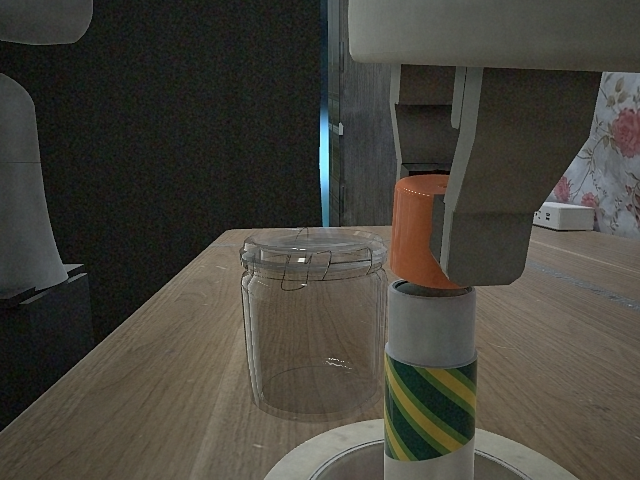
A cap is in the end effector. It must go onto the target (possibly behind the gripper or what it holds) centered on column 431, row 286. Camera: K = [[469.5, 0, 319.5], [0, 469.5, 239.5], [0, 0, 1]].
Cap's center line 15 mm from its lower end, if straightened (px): [437, 215]
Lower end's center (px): [436, 267]
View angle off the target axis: 76°
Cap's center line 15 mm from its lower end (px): [441, 217]
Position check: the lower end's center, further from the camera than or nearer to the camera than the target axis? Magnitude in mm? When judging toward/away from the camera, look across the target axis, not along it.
1.1 mm further
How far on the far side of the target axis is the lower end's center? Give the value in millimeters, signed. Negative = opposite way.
1.1
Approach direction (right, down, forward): [0.02, 0.99, 0.15]
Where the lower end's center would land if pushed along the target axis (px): [436, 285]
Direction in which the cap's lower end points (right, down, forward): [-0.01, 0.93, 0.35]
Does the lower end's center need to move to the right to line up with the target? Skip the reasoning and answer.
No
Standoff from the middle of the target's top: 5.2 mm
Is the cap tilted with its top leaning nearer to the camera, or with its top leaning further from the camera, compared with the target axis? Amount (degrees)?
11° nearer
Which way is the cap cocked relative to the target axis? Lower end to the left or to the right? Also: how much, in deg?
4° left
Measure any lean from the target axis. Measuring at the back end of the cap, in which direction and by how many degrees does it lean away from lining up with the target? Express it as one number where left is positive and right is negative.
-4°
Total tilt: 12°
